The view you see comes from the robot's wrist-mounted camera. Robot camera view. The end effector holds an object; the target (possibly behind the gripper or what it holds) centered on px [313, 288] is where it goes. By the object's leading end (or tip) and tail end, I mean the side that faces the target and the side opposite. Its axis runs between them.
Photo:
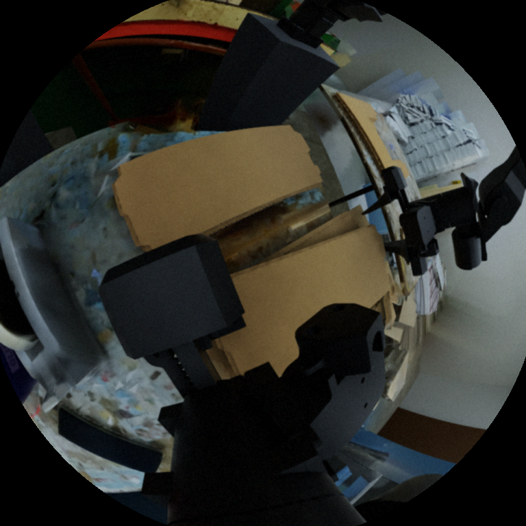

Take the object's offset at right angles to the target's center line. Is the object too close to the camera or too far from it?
Too far
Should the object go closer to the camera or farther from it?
Closer
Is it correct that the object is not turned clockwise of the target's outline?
No
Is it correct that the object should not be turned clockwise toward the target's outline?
Yes
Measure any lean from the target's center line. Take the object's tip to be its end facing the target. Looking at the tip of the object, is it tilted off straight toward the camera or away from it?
Away
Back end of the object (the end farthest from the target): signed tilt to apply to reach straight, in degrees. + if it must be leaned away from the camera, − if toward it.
2°
